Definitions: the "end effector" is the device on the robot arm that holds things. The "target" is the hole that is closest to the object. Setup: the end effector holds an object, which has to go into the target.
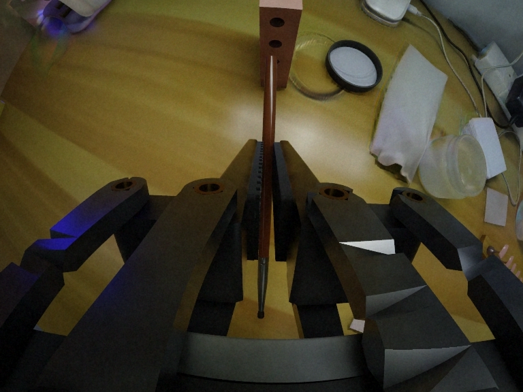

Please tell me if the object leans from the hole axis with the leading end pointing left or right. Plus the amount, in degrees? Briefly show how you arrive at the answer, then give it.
Leading end at [271, 57]
50 mm back along its center line: [268, 144]
If it were straight, that would be at [266, 142]
The difference has a component of 1.5 px right
At about 2.02 px/mm, that's 1.5 / 2.02 = 0.7 mm
Its tail end leans asin(0.7 / 50) = 1° that way, so its leading end points left
Final answer: left, 1°

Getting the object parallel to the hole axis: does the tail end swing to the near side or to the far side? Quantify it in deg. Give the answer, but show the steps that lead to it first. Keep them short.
If it were straight, the object would be seen about 54° from end-on
It's seen about 61° from end-on
Its tail end leans 61 - 54 = 7° to the far side, so its leading end points to the near side
Final answer: near side, 7°

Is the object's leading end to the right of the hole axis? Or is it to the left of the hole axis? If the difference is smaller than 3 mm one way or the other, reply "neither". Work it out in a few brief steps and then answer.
Leading end at [271, 57], hole at [275, 44]
Gap along the axis ≈ 12.4 mm
Pushed straight in, it lands at [272, 41]
Its miss has a component of 3.4 px left
Scale that way ≈ 1.74 px/mm
Offset = 3.4 / 1.74 = 2.0 mm
Final answer: neither

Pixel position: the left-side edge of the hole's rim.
[268, 43]

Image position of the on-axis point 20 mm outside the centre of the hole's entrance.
[274, 70]

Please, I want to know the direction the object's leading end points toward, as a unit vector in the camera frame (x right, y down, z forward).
[0.04, -0.99, -0.11]

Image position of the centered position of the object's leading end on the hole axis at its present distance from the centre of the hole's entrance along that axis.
[274, 60]
